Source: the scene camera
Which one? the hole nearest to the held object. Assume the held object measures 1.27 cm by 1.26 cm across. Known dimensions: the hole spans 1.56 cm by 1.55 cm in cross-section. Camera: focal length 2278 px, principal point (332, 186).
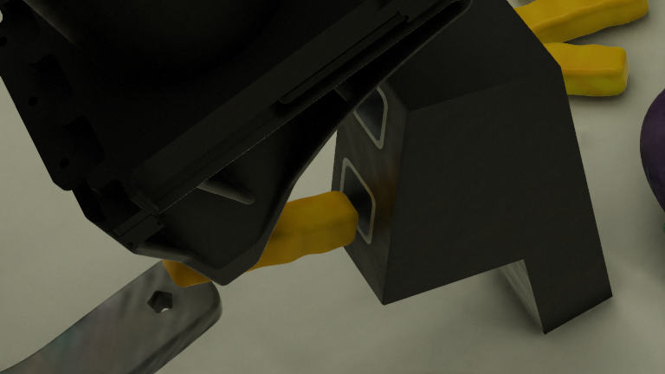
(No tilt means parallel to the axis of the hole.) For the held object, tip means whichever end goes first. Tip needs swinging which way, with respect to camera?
Toward the camera.
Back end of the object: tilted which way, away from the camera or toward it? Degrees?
Toward the camera, 3°
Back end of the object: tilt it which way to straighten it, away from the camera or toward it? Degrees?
Away from the camera, 3°
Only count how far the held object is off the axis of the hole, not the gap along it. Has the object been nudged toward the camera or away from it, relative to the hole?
Away from it
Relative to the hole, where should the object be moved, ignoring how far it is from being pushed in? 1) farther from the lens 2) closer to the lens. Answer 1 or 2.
2
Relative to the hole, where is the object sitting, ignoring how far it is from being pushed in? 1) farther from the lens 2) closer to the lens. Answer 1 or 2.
1
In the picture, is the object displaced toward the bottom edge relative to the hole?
Yes
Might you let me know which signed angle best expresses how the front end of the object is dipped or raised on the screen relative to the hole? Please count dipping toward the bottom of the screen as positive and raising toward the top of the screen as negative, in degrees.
+3°
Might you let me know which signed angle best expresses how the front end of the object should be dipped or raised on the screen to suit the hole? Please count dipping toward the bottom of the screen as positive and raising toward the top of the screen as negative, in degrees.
-3°
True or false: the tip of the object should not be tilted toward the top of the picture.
False
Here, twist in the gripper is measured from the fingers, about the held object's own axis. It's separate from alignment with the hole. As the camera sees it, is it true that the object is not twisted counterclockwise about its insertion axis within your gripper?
No
